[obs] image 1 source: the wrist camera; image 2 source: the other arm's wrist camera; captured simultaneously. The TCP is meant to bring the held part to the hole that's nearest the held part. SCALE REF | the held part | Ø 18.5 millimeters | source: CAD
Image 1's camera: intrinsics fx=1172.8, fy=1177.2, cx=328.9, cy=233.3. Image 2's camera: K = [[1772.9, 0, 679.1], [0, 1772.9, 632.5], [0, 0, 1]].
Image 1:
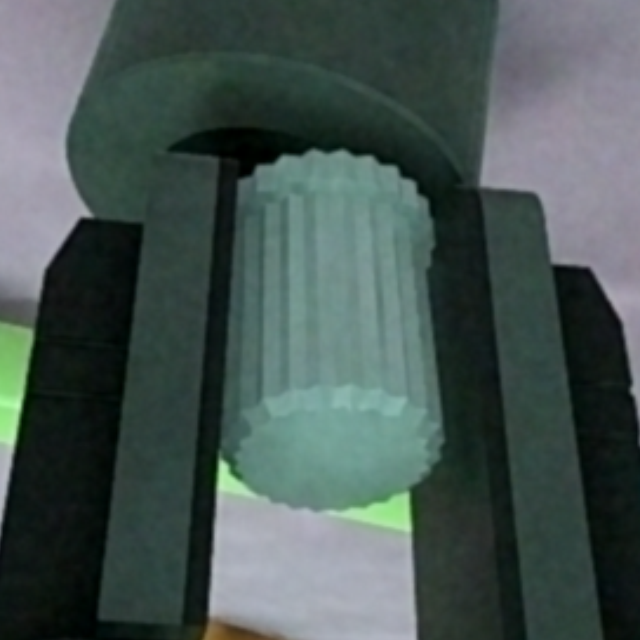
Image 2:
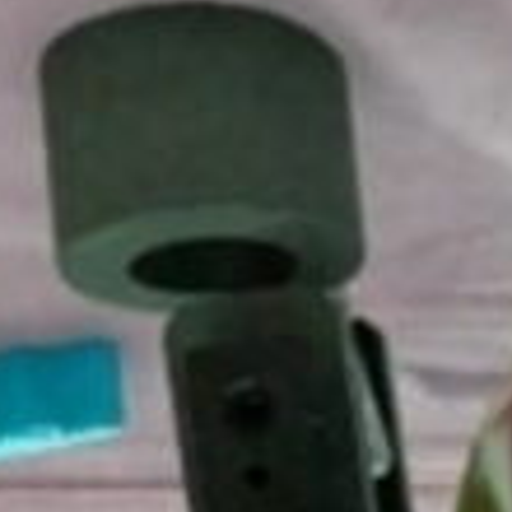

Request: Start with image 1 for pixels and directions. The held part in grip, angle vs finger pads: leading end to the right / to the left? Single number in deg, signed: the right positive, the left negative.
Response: 0

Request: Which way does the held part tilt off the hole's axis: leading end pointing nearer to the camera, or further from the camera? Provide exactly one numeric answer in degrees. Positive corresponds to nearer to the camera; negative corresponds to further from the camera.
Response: -10

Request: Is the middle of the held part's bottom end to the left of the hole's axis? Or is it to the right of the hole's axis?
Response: Right

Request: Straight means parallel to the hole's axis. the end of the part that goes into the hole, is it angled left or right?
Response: left

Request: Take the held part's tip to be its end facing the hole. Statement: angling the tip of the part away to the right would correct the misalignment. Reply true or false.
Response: true

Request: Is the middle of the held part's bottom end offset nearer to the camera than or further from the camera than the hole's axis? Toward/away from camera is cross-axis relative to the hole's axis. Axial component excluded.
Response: Nearer

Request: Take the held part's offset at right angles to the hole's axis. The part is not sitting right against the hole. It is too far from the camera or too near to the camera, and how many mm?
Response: Too near to the camera, by 6 mm.
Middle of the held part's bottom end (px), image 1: x=324, y=228
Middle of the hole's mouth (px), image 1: x=267, y=202
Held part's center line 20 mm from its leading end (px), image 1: x=330, y=423
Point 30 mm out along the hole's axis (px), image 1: x=194, y=507
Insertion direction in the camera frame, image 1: [0.16, -0.81, 0.56]
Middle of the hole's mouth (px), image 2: x=215, y=267
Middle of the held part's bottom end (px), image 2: x=278, y=314
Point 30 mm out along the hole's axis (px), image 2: x=237, y=496
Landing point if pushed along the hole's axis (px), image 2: x=273, y=273
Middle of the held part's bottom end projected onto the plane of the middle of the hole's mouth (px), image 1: x=334, y=178

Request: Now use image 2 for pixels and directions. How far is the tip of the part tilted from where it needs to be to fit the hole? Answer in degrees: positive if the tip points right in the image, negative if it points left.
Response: -12°

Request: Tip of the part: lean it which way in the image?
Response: Right

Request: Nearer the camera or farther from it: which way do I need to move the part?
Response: Nearer the camera.

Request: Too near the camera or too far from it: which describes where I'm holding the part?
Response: Too far from it.
